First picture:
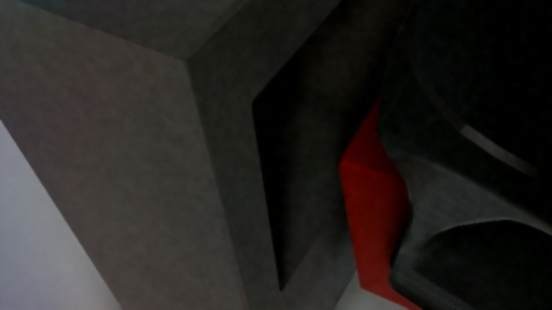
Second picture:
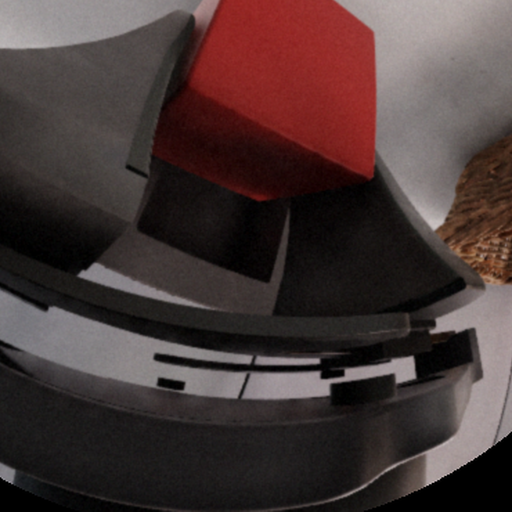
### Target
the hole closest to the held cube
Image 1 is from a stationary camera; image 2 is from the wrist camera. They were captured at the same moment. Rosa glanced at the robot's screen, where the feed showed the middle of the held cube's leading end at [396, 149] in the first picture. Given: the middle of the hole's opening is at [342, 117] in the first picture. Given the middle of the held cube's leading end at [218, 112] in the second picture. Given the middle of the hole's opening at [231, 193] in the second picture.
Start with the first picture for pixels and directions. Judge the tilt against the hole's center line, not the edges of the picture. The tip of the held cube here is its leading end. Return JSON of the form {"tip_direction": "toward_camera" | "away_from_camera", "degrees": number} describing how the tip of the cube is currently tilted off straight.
{"tip_direction": "away_from_camera", "degrees": 3.5}

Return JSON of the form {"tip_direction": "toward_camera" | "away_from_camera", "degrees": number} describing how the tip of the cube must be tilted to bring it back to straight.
{"tip_direction": "toward_camera", "degrees": 3.5}

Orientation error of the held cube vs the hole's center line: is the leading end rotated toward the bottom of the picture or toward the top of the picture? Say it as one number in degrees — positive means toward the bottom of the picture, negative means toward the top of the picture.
3.7

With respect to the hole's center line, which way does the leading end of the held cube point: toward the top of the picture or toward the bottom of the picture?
down

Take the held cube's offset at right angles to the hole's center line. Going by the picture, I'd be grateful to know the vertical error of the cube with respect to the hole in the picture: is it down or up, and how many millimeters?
Down, 2.3 mm

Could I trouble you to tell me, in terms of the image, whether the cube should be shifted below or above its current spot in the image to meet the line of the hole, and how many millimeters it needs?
Above, 2.3 mm

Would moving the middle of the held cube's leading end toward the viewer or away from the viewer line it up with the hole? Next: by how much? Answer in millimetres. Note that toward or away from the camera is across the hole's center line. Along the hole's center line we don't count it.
28.3 mm toward

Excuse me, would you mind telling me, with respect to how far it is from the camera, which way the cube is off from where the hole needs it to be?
Too far from the camera

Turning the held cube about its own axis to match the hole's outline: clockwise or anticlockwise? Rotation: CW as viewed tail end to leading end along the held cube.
clockwise
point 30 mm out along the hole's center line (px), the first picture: [507, 177]
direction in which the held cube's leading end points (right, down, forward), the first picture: [-0.84, -0.29, 0.45]
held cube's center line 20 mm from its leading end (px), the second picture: [247, 92]
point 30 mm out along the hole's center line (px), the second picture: [287, 173]
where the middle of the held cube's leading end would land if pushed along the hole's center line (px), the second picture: [211, 117]
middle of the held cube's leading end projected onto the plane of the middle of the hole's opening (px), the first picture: [375, 141]

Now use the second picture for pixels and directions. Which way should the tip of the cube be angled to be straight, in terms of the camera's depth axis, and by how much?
Toward the camera, 4.4°

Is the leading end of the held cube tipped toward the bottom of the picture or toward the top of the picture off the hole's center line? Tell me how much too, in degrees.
2.6° up

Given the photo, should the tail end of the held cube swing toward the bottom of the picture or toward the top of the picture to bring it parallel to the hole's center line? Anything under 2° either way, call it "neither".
up
